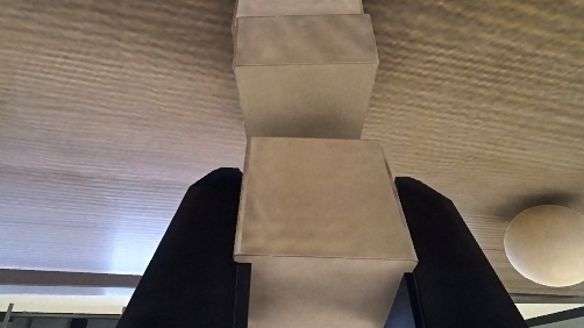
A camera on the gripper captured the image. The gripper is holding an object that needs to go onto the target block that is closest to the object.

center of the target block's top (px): (303, 146)
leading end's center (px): (311, 183)
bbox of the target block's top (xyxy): [231, 61, 380, 197]
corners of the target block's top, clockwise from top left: (231, 64), (380, 61), (346, 195), (257, 197)
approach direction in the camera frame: [-0.02, -0.85, 0.52]
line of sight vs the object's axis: 47 deg
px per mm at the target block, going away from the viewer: 2.1
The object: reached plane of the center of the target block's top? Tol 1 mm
no
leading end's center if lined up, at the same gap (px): (305, 187)
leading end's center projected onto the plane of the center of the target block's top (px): (309, 141)
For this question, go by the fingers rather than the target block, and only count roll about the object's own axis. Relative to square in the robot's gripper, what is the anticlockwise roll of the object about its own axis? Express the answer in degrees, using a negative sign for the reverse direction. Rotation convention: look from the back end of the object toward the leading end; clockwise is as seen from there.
1
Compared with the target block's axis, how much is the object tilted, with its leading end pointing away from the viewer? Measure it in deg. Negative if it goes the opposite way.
15
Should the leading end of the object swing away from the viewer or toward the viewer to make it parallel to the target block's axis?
toward
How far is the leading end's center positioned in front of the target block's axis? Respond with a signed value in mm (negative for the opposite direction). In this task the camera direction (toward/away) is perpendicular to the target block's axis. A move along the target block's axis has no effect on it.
2.4
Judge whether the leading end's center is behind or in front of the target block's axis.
in front
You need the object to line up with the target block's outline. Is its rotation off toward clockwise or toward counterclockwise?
It's off toward clockwise.
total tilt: 15 deg
